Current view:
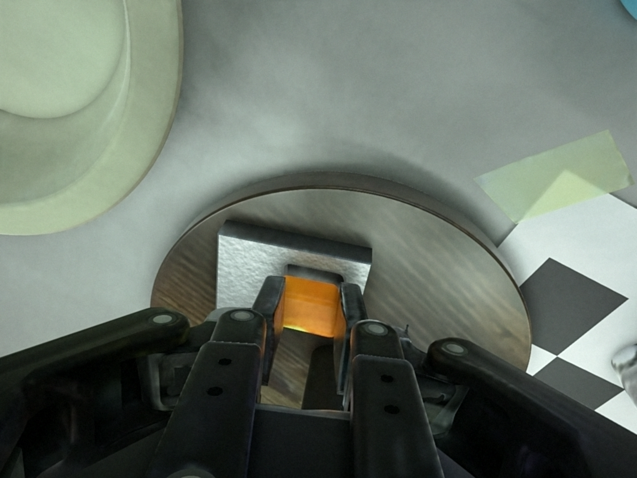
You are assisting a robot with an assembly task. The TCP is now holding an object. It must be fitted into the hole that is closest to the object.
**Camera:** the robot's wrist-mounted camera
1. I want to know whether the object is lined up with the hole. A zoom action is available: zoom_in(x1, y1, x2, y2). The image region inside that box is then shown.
zoom_in(250, 210, 380, 340)
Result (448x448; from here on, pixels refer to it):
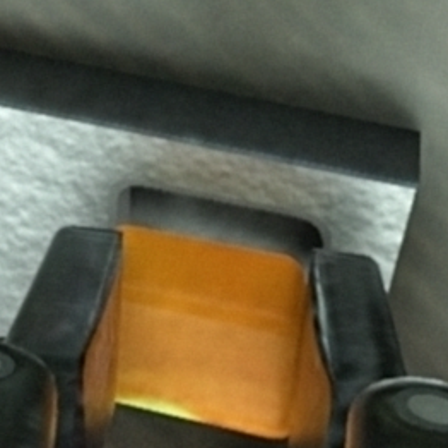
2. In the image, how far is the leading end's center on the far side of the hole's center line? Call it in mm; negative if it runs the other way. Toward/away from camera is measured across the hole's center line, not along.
0.5
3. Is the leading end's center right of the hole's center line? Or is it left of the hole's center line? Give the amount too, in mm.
left, 0.5 mm
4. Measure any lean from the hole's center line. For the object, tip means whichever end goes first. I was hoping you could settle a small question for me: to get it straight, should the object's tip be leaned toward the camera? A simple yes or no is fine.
Yes
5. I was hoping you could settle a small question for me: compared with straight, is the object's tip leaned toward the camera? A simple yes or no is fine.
No
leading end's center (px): (206, 296)
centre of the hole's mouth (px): (218, 266)
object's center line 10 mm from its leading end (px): (193, 353)
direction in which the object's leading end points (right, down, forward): [0.12, -0.45, 0.89]
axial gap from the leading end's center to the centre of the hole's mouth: 4.7 mm
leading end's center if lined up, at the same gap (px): (212, 293)
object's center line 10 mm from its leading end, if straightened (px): (192, 360)
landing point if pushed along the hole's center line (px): (213, 269)
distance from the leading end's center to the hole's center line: 0.7 mm
